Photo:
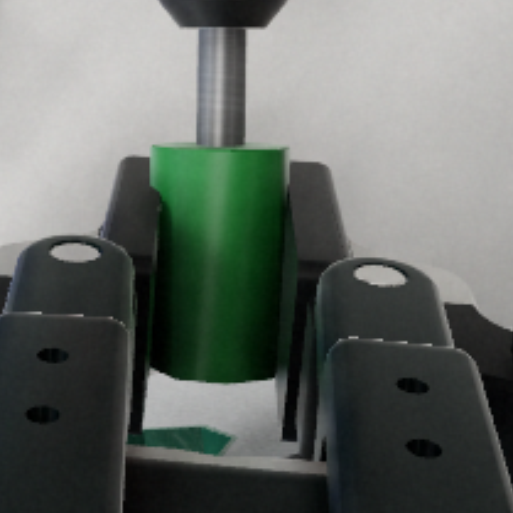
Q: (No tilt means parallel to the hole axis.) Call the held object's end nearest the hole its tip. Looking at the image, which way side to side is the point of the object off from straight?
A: Left
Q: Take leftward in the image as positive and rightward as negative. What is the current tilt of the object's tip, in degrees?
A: 9°
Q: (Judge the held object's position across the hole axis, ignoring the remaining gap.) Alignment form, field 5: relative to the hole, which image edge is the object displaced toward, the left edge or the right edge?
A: Right edge
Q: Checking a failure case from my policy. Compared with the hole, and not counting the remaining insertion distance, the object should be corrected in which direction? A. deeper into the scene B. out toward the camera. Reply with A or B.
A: A
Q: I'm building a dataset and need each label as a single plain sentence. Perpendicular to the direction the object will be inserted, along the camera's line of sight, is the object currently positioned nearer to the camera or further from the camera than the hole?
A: It is positioned nearer to the camera.
